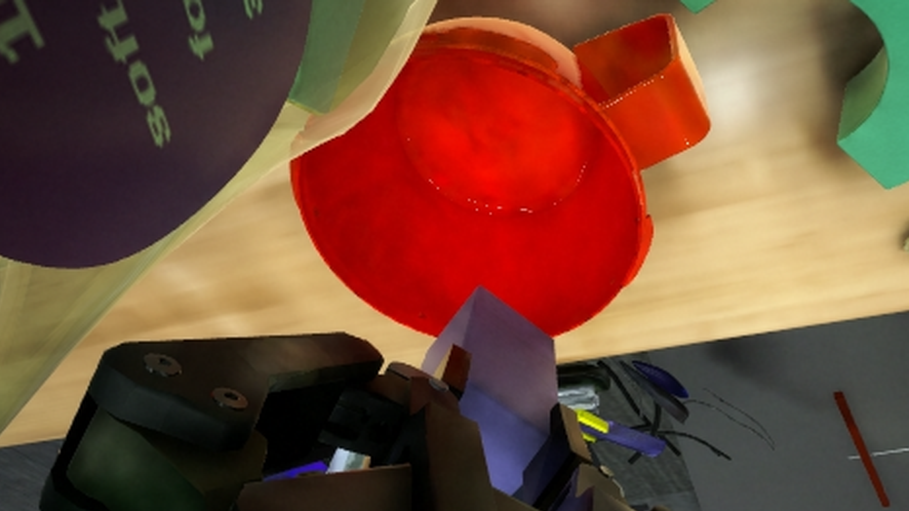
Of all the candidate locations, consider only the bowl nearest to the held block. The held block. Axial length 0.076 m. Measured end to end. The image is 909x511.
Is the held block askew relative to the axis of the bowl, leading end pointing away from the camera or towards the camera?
Away

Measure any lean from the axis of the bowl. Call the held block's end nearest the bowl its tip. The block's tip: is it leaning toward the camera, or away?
away

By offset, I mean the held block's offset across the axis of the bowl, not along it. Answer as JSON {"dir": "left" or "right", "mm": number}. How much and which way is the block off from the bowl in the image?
{"dir": "right", "mm": 19.6}

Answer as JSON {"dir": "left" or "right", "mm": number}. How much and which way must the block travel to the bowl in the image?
{"dir": "left", "mm": 19.6}

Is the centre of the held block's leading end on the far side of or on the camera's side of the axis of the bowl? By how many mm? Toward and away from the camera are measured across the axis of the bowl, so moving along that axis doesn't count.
Far side, 27.5 mm

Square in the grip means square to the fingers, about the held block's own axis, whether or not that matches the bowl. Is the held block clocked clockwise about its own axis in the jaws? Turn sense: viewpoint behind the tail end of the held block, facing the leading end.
Yes
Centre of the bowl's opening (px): [468, 229]
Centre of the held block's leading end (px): [490, 345]
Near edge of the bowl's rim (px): [501, 68]
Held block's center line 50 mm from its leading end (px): [478, 408]
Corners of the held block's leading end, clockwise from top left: [479, 282], [556, 338], [500, 401], [426, 351]
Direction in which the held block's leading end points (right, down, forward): [0.02, -0.42, 0.91]
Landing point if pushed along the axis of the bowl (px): [502, 290]
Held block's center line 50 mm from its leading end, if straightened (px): [468, 451]
